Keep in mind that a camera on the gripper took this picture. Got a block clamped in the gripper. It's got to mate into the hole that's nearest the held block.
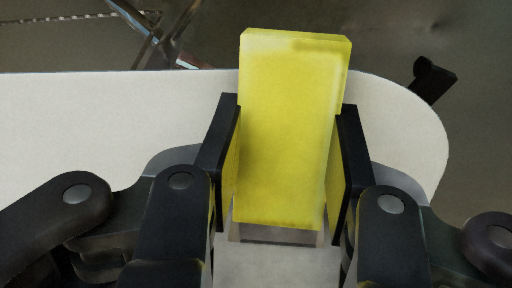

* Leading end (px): (277, 214)
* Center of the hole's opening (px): (276, 221)
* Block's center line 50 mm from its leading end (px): (291, 71)
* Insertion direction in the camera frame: [0.04, 0.68, 0.73]
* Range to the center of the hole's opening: 13.2 cm
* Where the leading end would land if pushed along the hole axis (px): (277, 220)
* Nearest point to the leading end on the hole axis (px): (276, 214)
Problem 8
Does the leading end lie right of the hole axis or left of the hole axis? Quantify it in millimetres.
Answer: Right, 0.1 mm
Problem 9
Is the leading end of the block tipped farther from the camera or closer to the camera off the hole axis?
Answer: Closer
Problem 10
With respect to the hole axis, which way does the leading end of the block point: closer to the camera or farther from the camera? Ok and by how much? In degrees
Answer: Closer, 23°
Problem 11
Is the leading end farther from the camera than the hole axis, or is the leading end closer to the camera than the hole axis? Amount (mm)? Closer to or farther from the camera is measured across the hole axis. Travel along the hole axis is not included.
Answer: Farther, 0.2 mm
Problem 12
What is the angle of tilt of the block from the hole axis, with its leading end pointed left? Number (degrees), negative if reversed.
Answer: 5
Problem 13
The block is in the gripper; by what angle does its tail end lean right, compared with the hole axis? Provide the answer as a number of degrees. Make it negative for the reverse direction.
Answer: 5
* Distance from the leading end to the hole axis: 0.2 mm
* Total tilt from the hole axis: 23°
